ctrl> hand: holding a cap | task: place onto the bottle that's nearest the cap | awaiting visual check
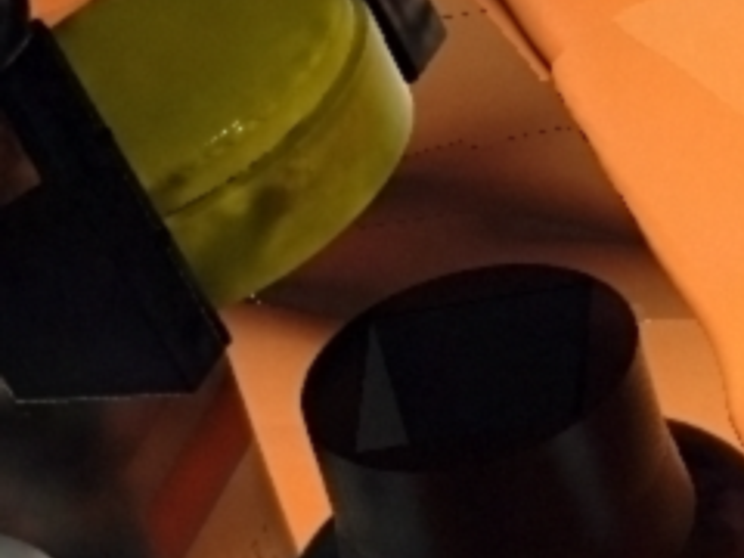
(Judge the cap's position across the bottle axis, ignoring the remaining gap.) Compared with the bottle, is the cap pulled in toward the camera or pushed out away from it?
Pushed out
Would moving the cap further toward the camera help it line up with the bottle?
Yes
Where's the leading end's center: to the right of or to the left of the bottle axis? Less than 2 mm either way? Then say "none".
left
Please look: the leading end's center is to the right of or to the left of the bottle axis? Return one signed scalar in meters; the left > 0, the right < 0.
0.0174
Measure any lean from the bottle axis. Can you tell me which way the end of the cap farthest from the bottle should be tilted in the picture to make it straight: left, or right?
Right
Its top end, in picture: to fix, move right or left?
right
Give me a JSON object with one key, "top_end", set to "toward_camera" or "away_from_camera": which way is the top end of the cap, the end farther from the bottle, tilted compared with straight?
{"top_end": "away_from_camera"}
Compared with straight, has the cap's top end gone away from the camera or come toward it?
Away
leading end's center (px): (215, 194)
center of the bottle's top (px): (469, 365)
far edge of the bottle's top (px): (439, 275)
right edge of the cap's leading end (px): (410, 93)
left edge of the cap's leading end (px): (19, 295)
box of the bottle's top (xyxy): [300, 263, 638, 472]
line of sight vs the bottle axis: 56 degrees
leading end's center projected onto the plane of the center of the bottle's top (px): (264, 350)
